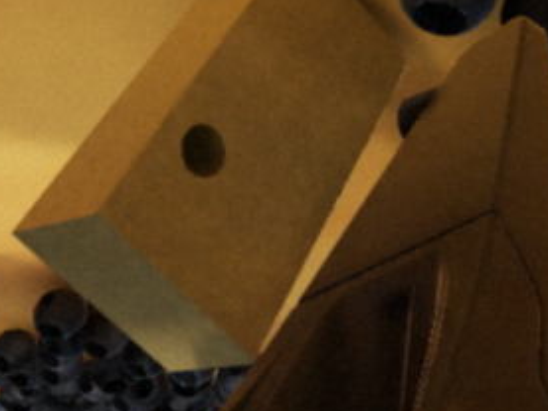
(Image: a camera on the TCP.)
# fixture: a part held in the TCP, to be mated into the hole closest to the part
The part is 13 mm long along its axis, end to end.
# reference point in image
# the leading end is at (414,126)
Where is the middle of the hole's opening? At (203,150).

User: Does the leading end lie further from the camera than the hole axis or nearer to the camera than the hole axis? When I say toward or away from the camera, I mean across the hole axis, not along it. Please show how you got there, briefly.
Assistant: Leading end at (414,126), hole at (203,150)
Gap along the axis ≈ 44.1 mm
Pushed straight in, it lands at (189,180)
Its miss has a component of 19.9 px nearer to the camera
Scale that way ≈ 5.33 px/mm
Offset = 19.9 / 5.33 = 3.7 mm
Final answer: Nearer
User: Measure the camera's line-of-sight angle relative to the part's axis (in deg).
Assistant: 55
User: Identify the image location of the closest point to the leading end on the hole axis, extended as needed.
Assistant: (425,93)
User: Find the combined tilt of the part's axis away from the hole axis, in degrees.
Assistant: 6
